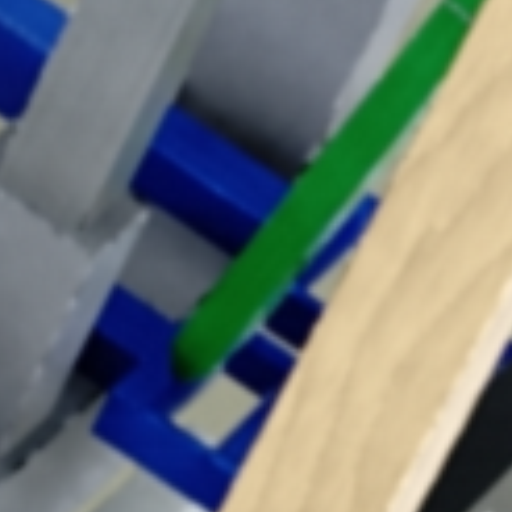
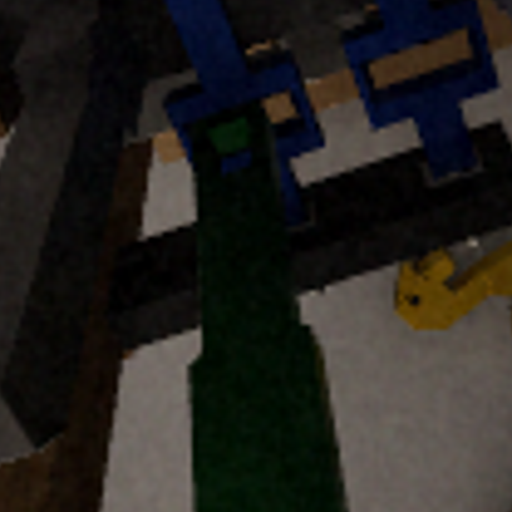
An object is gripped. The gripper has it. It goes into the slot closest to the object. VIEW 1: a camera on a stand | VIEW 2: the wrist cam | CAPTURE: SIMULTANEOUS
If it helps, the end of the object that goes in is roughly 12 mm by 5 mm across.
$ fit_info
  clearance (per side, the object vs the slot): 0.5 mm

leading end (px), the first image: (195, 358)
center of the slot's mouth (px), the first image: (227, 387)
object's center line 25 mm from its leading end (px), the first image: (325, 195)
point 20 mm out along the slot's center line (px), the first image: (305, 237)
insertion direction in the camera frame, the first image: [-0.42, 0.72, 0.56]
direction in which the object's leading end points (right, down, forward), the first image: [-0.55, 0.62, 0.57]
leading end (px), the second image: (230, 112)
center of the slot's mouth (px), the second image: (245, 127)
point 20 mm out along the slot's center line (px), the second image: (246, 182)
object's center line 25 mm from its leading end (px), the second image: (239, 204)
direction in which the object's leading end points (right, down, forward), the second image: [-0.14, -0.66, 0.74]
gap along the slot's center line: 2 mm
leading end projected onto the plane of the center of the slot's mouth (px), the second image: (230, 108)
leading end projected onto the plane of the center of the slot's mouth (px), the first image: (190, 370)
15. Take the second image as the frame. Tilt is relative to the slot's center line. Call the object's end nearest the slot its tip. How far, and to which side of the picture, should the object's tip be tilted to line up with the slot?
3° to the right
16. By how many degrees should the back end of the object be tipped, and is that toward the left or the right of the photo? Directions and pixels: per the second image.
3°, toward the left.
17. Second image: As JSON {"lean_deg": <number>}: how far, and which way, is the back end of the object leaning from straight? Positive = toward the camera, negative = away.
{"lean_deg": -9}
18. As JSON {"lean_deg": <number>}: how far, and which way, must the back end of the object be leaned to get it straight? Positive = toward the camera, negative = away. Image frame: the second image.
{"lean_deg": 9}
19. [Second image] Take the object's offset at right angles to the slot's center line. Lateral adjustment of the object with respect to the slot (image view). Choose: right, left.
Right
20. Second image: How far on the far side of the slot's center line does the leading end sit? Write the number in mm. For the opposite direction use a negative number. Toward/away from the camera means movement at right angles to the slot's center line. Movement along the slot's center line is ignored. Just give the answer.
-3
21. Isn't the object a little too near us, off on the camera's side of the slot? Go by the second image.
Yes
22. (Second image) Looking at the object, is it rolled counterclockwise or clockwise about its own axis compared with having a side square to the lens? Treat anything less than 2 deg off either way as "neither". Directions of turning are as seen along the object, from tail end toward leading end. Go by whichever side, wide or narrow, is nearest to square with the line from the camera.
counterclockwise
